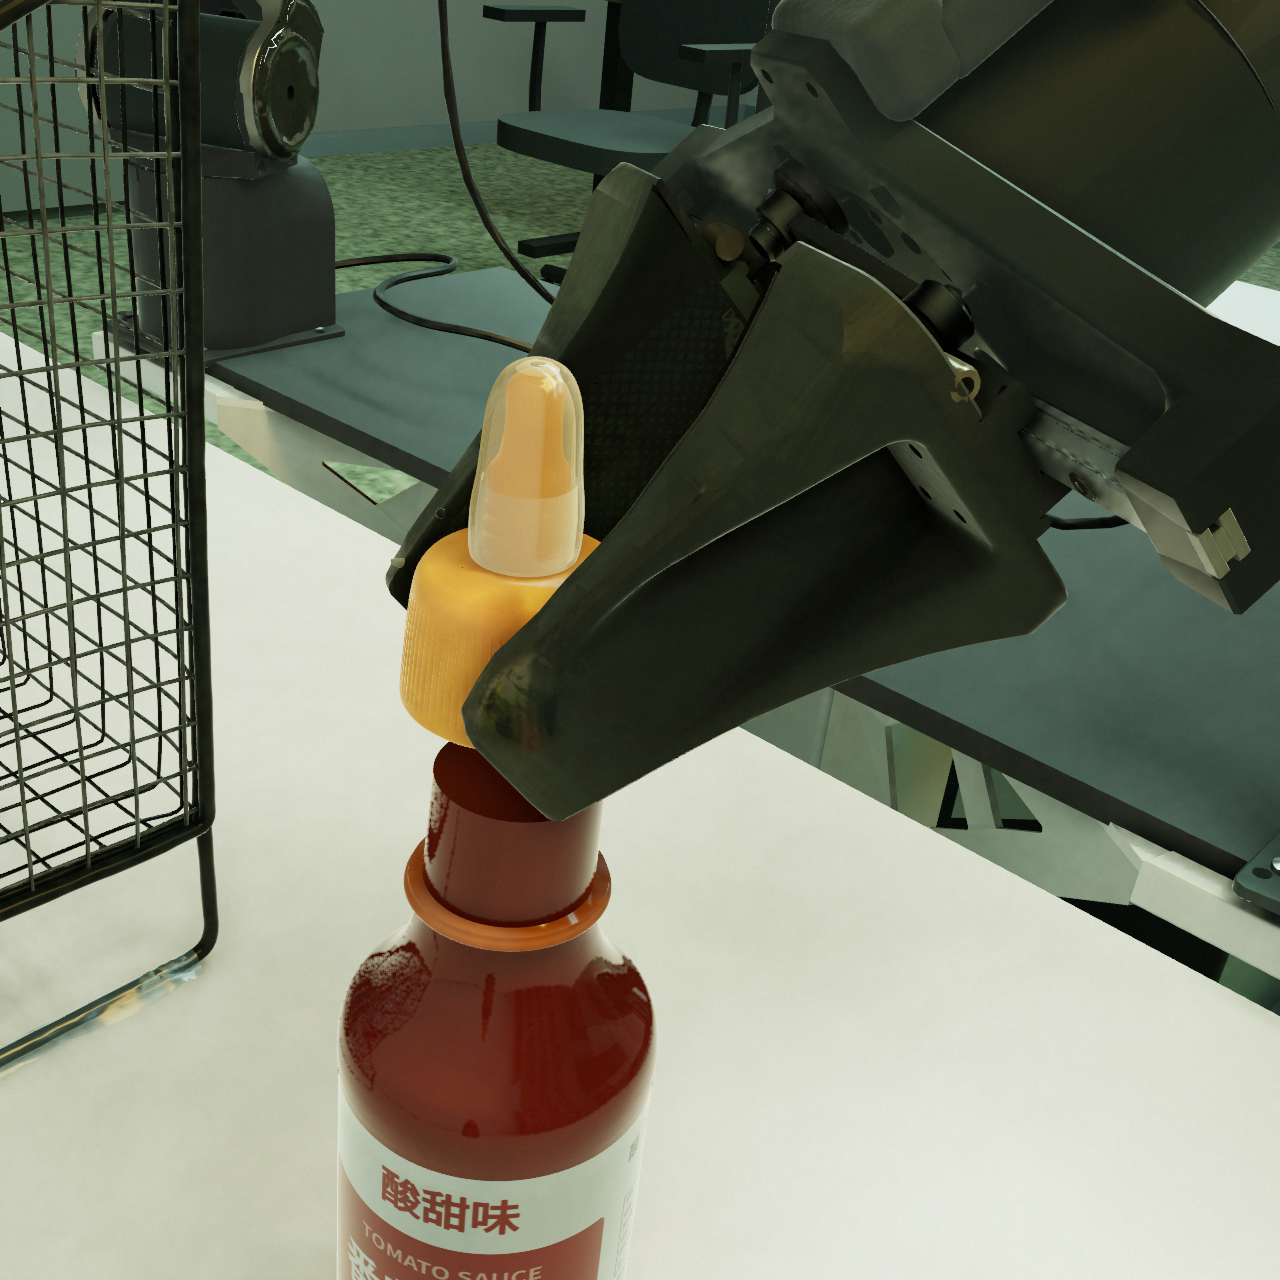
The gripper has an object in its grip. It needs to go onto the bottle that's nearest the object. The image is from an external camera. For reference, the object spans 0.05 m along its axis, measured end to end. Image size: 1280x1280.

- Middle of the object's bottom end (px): [513, 695]
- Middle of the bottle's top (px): [520, 770]
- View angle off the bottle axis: 56°
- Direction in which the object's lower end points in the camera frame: [-0.11, 0.88, 0.47]
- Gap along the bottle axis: 6.9 mm
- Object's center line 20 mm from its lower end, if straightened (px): [521, 570]
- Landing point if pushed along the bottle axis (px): [510, 735]

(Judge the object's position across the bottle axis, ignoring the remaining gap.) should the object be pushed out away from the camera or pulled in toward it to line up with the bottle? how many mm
pulled in toward the camera, 8.9 mm

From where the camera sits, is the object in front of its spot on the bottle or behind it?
behind

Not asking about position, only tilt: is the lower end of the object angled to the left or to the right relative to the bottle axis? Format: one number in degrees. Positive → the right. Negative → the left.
0
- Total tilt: 1°
